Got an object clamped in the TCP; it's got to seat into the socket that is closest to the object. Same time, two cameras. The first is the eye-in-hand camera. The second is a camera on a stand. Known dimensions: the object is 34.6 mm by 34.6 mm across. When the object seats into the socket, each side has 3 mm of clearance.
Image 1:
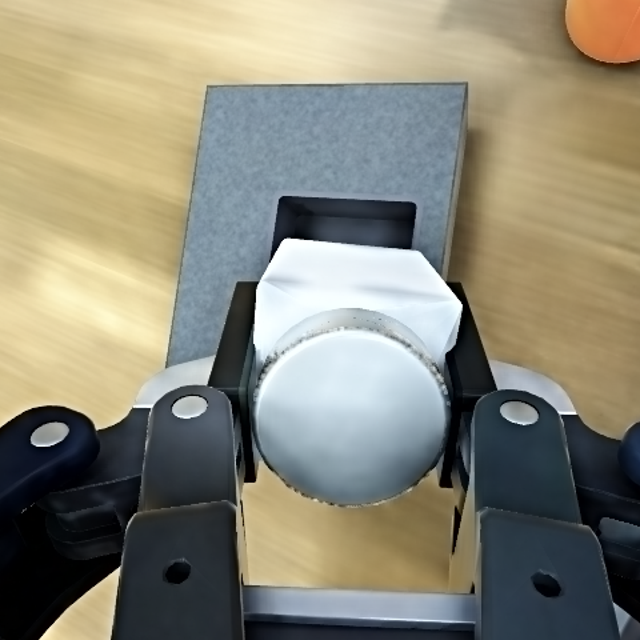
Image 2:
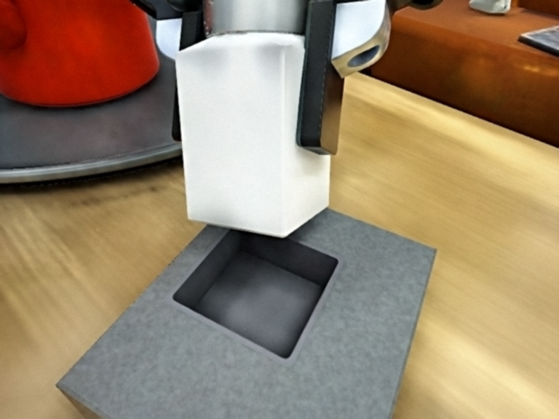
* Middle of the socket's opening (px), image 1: [336, 268]
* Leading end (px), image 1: [343, 311]
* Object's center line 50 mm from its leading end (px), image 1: [348, 388]
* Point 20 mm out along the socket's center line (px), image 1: [318, 251]
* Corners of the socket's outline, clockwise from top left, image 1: [279, 195], [417, 202], [397, 347], [259, 330]
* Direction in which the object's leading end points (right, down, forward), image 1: [0.07, -0.35, 0.93]
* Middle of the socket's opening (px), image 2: [260, 278]
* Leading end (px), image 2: [262, 213]
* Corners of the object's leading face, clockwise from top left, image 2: [186, 221], [245, 196], [329, 207], [285, 239]
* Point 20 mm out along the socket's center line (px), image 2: [261, 236]
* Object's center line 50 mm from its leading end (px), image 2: [258, 50]
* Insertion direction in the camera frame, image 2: [-0.05, 0.72, 0.69]
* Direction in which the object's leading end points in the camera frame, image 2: [0.00, 0.96, 0.29]
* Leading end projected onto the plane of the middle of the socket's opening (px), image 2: [261, 242]
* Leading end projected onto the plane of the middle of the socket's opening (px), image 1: [354, 318]
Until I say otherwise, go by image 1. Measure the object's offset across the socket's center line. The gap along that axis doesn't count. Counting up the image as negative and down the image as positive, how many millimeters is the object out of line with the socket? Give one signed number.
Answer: +14.5 mm
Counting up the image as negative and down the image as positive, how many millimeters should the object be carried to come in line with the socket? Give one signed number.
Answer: -14.5 mm
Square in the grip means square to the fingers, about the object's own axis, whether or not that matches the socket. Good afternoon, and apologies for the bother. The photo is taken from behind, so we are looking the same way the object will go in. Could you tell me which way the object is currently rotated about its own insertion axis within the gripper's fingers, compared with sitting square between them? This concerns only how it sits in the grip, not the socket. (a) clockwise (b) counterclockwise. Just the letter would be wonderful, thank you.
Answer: a
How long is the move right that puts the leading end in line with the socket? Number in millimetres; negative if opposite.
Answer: -5.1
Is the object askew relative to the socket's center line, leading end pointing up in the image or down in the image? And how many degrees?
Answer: Up, 24 degrees
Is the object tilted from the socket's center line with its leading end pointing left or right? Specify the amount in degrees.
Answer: Left, 11 degrees
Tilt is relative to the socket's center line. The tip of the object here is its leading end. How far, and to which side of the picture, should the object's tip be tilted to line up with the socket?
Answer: 11° to the right
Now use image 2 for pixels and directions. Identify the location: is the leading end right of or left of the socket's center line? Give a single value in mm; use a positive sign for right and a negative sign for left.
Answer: +0.1
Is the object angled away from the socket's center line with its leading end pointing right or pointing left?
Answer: Right
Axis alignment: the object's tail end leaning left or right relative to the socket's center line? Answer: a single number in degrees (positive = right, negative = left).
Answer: -3
